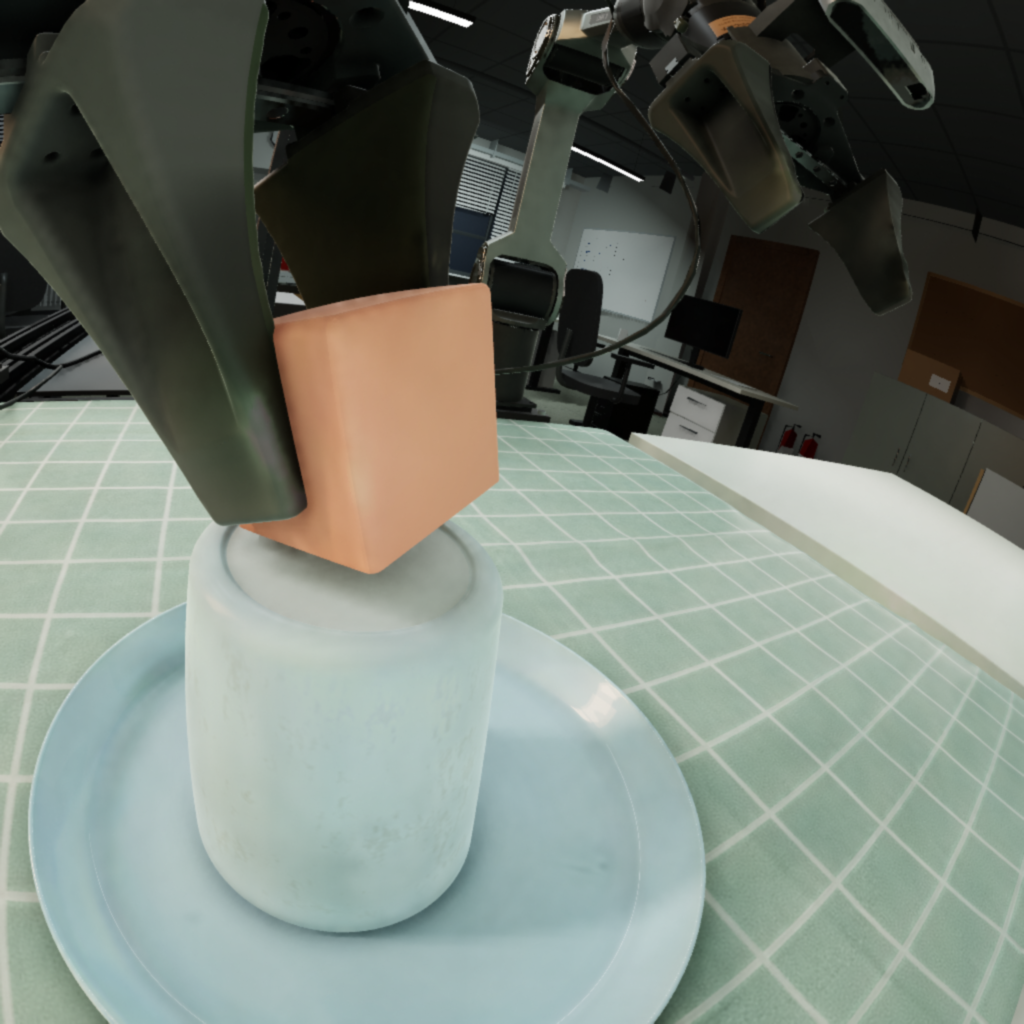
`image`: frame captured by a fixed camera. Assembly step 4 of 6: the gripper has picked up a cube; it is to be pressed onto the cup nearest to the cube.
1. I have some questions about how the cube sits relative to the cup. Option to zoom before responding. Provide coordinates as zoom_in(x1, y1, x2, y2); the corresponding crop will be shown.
zoom_in(30, 130, 640, 740)
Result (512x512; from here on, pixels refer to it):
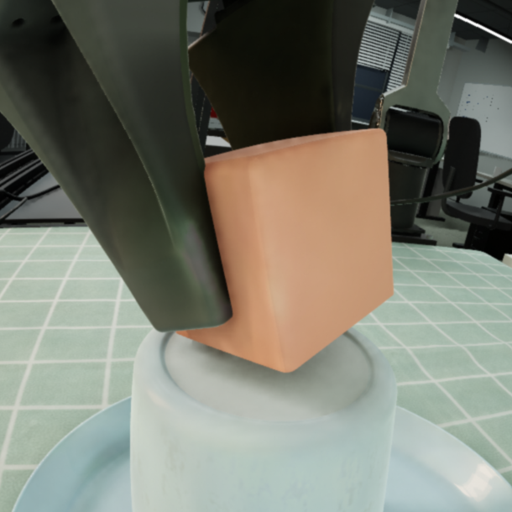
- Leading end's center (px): (284, 311)
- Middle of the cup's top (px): (267, 354)
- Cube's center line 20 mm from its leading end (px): (269, 215)
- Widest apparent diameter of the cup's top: 261 px
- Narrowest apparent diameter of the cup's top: 145 px
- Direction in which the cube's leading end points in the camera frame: [0.06, 0.90, 0.44]
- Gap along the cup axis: 0.91 cm
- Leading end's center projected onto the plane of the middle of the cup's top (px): (279, 349)
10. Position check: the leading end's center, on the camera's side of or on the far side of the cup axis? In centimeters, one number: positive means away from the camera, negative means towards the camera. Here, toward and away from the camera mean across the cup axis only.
0.27
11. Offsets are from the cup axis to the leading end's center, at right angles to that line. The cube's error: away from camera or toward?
Away from the camera.
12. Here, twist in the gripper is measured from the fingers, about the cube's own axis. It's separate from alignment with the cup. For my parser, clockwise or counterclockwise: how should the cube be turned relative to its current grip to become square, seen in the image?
counterclockwise
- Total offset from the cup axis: 0.36 cm
